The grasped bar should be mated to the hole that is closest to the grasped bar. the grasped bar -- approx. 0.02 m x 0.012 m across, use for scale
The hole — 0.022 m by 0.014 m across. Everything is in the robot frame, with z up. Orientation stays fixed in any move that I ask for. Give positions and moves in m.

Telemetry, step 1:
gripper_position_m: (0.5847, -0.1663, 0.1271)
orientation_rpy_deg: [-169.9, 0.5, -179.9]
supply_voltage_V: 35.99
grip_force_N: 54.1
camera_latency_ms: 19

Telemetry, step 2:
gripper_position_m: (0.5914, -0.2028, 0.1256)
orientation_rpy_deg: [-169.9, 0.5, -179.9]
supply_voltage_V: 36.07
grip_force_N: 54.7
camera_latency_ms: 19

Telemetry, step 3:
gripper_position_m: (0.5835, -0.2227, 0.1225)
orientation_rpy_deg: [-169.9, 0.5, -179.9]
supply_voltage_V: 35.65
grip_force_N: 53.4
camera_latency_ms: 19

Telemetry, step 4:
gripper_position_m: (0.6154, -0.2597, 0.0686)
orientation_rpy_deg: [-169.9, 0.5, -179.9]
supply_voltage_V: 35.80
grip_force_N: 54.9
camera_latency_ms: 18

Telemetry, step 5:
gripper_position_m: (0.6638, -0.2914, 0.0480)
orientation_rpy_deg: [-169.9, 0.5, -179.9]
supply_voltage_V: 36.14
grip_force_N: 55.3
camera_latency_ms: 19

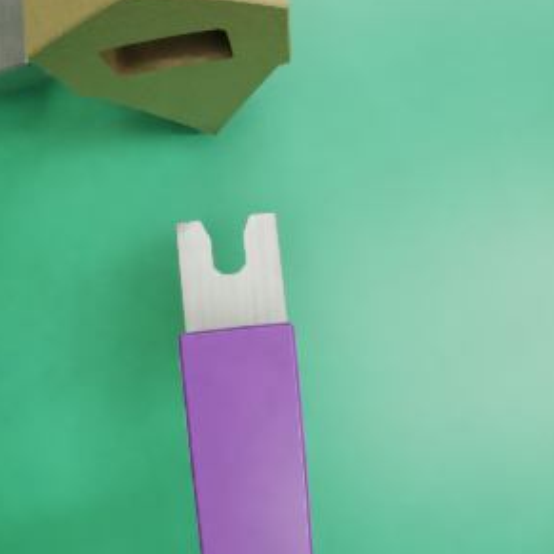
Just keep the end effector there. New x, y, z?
(0.6638, -0.2914, 0.0480)

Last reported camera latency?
19 ms

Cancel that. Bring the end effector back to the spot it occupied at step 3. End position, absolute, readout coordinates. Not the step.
(0.5835, -0.2227, 0.1225)
